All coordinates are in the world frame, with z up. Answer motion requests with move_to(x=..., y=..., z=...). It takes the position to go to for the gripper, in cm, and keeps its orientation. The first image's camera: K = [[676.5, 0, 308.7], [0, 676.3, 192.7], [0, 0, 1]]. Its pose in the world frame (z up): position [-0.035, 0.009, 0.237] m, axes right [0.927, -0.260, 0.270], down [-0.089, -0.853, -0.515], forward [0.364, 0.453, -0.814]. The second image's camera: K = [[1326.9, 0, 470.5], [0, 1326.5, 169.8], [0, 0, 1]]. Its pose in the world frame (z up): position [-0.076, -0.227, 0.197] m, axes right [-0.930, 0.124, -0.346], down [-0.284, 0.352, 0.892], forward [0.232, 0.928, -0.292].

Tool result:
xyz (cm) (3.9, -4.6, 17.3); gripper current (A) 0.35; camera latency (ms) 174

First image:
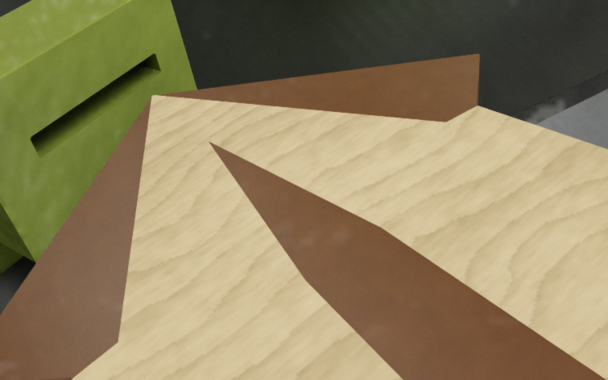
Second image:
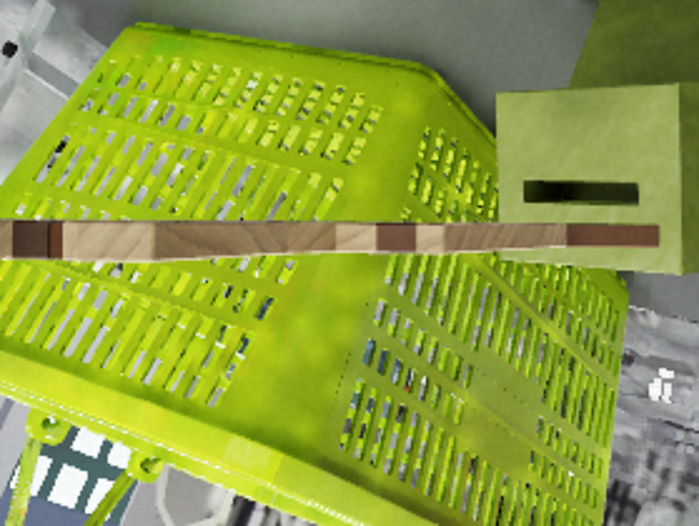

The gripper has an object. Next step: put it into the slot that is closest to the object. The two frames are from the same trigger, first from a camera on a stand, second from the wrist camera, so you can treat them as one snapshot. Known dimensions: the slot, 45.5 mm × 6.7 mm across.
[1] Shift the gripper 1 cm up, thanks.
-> move_to(x=3.9, y=-4.6, z=18.3)
